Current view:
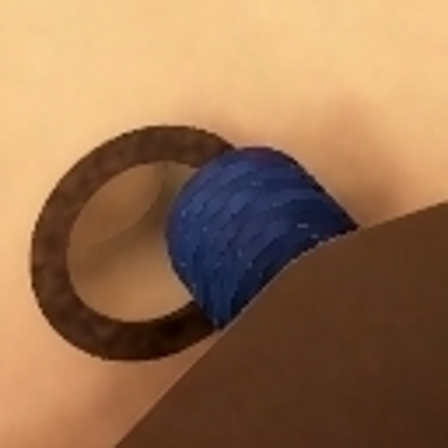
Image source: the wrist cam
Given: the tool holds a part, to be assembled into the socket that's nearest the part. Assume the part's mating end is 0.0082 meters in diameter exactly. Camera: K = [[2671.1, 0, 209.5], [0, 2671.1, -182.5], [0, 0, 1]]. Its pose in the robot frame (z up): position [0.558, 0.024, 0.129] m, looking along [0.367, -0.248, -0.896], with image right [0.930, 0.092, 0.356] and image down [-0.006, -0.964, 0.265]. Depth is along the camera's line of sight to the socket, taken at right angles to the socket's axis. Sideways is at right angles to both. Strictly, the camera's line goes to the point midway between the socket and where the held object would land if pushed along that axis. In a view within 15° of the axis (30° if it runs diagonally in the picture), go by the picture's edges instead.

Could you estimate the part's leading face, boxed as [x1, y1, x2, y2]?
[161, 143, 315, 295]
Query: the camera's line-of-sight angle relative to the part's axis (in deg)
33.3°
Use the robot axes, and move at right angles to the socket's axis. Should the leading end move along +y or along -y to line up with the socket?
-y
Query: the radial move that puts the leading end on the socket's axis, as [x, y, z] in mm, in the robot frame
[-4.1, -1.5, 0.0]
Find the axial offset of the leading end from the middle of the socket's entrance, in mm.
1.1 mm
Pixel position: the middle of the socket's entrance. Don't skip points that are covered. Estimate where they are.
(152,244)
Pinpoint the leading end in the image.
(239,220)
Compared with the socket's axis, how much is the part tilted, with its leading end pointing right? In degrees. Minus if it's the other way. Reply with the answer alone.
1.3
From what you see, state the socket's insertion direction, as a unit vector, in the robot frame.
[0.00, 0.00, -1.00]
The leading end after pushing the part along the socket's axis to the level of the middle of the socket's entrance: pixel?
(231,211)
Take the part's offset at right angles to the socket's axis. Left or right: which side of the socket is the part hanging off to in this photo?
right
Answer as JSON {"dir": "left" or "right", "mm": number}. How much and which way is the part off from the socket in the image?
{"dir": "right", "mm": 4.1}
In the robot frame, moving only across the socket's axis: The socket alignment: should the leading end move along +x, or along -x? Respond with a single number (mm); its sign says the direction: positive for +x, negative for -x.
-4.1
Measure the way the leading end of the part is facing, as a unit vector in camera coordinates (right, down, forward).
[-0.35, -0.29, 0.89]
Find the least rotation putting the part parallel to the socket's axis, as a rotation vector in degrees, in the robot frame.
[-1, 0, 0]
